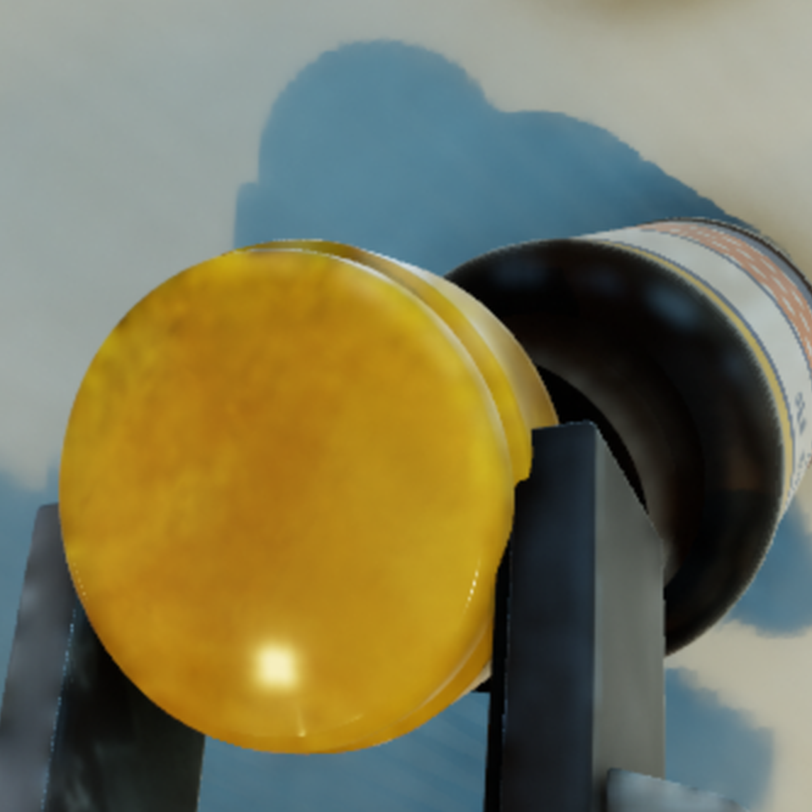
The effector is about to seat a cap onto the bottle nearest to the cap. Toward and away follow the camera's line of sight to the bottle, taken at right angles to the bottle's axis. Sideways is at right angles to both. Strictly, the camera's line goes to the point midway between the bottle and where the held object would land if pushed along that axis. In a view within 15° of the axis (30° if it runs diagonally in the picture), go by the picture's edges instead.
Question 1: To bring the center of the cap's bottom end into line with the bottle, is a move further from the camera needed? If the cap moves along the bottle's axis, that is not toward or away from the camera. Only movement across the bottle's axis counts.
No
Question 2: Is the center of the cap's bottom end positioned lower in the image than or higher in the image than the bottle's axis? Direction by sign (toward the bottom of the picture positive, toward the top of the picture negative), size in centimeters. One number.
-0.85
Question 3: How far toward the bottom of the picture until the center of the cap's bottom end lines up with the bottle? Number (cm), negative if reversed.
0.85
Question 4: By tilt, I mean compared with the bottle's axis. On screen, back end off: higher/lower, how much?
Higher, 8°
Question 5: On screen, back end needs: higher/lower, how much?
Lower, 8°
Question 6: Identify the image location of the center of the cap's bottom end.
(343, 491)
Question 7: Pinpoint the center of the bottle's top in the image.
(475, 526)
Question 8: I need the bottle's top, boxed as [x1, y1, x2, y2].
[313, 348, 651, 693]
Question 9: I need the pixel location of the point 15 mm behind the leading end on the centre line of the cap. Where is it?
(255, 504)
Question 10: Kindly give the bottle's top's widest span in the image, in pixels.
355 px
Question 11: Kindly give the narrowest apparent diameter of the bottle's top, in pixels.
323 px
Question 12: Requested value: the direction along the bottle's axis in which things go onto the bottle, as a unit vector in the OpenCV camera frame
[0.39, -0.23, 0.89]
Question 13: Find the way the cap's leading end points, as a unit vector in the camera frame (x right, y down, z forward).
[0.42, -0.08, 0.90]
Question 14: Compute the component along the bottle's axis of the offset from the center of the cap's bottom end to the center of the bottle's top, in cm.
0.82 cm
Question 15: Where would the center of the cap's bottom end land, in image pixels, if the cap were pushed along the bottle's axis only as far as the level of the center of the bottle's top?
(381, 472)
